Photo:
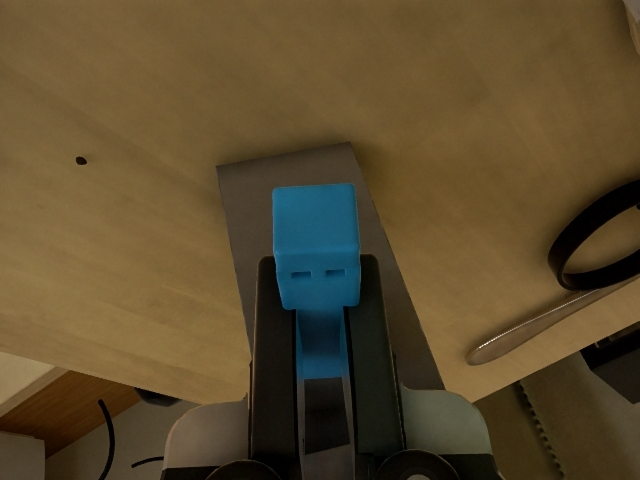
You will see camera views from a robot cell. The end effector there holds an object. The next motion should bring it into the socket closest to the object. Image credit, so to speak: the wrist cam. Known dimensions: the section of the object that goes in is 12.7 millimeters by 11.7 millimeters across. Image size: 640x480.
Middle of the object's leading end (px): (325, 354)
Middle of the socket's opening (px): (328, 411)
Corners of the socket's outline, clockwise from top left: (282, 386), (356, 369), (376, 437), (297, 456)
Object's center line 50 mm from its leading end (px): (319, 254)
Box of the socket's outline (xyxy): [282, 369, 376, 456]
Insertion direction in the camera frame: [0.02, 0.60, 0.80]
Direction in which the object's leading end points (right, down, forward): [0.02, 0.47, 0.88]
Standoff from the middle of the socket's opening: 3.3 mm
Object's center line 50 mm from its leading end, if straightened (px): (321, 211)
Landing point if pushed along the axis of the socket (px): (325, 361)
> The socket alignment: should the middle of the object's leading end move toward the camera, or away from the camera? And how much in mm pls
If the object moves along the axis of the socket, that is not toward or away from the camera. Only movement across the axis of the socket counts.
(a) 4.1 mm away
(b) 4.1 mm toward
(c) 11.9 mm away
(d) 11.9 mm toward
d
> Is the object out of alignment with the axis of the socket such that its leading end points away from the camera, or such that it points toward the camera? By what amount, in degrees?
Away, 9 degrees
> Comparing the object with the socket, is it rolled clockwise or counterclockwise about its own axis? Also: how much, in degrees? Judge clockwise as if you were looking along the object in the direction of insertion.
Clockwise, 10 degrees
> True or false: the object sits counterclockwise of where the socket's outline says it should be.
False.
